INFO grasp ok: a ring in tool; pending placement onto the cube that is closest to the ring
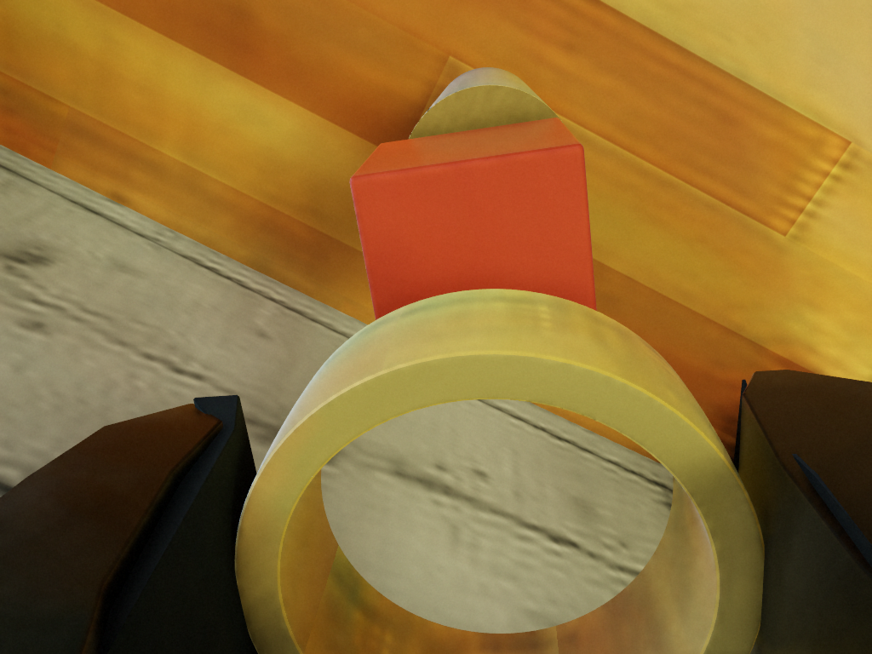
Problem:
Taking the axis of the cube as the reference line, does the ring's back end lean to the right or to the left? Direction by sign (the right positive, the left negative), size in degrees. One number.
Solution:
-1
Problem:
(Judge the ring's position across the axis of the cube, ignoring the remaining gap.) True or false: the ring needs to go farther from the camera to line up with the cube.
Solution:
False
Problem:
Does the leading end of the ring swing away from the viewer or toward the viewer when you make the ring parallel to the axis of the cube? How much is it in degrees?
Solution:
Toward, 1°
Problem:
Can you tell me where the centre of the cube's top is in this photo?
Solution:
[479, 274]
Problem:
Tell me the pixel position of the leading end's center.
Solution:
[493, 492]
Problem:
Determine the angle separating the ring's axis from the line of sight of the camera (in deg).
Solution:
32°
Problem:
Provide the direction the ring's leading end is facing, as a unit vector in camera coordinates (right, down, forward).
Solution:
[0.08, -0.34, 0.94]
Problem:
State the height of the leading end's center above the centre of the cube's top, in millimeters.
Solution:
31.3 mm
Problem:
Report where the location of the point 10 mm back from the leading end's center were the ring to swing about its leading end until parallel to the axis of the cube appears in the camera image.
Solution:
[495, 559]
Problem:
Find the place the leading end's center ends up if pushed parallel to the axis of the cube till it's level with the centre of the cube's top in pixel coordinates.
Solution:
[490, 361]
